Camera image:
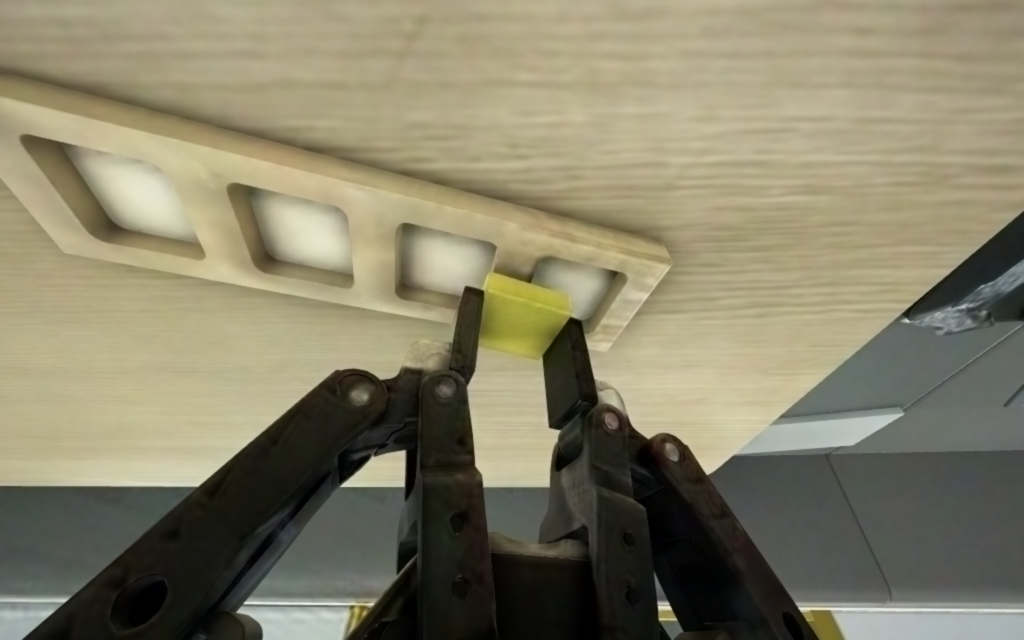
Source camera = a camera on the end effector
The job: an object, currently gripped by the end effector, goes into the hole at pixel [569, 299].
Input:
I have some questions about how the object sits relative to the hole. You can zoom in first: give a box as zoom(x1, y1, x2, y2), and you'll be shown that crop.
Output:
zoom(360, 110, 670, 420)
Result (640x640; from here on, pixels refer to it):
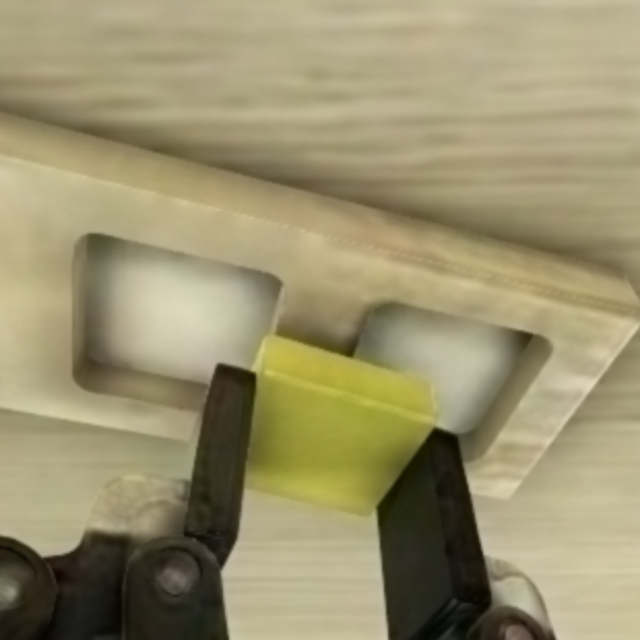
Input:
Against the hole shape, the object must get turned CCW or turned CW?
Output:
CCW
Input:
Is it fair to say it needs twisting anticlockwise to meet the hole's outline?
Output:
Yes
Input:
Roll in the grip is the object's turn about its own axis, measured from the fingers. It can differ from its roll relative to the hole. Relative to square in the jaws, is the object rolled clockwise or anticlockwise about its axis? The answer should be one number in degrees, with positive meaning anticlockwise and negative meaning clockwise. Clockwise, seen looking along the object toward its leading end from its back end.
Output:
0
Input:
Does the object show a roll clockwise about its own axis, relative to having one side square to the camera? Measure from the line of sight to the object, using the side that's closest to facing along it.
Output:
Yes
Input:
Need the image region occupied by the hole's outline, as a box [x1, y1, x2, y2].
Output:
[320, 296, 561, 466]
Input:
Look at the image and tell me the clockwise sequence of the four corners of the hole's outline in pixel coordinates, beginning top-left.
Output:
(376, 296), (561, 340), (476, 466), (320, 436)
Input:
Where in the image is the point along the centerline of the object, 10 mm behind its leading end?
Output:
(322, 450)
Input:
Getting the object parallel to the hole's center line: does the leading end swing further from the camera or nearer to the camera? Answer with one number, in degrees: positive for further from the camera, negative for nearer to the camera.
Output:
0
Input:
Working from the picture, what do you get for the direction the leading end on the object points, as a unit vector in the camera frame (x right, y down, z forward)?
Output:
[0.01, -0.72, 0.70]
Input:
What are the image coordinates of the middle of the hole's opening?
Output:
(432, 391)
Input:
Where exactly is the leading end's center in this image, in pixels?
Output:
(322, 412)
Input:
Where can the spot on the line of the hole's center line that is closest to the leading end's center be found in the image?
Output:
(436, 412)
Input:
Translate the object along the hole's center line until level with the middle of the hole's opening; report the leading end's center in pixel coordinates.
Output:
(322, 391)
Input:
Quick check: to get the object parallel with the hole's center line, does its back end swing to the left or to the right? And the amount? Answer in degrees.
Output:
0°
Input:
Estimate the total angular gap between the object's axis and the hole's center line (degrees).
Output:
0°
